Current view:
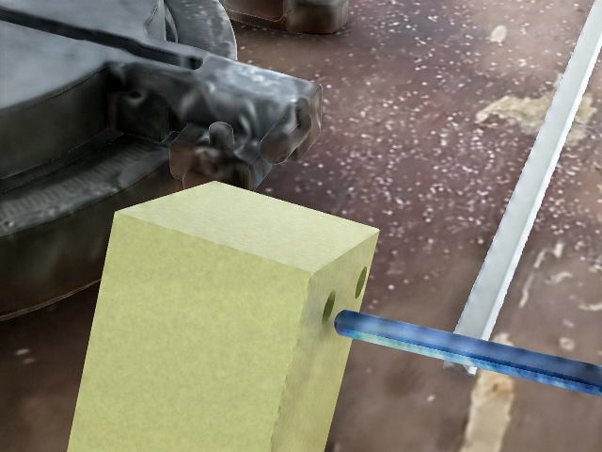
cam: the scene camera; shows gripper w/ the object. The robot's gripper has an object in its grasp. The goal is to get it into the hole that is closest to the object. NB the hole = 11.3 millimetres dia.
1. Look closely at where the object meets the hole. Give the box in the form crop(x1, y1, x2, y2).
crop(280, 240, 430, 390)
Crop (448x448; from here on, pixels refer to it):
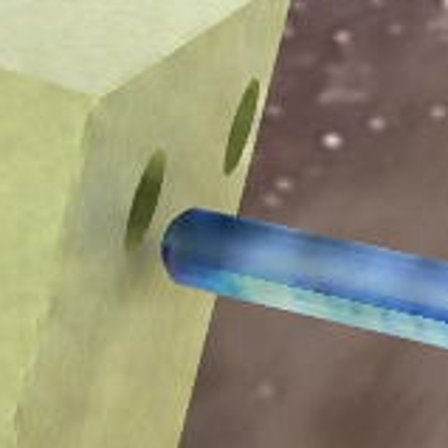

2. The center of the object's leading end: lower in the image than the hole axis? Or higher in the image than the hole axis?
Lower

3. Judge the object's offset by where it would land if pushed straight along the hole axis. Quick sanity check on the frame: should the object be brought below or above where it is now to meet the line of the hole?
Above
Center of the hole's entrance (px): [145, 202]
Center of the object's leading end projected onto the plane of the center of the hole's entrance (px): [146, 234]
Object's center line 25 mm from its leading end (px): [394, 293]
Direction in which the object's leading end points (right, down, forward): [-0.82, -0.15, 0.56]
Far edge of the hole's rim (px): [156, 205]

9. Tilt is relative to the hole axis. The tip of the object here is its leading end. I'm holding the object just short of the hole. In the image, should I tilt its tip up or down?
Up

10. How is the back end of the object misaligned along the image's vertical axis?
Tilted up
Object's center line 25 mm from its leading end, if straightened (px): [416, 319]

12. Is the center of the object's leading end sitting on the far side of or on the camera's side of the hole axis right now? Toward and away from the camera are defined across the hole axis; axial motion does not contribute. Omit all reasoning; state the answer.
Far side

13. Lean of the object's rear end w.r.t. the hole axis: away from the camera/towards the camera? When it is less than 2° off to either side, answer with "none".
Towards

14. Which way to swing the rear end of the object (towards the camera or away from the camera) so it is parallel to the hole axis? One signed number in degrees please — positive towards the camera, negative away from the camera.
-20.1
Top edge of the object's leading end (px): [186, 204]
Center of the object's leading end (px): [176, 243]
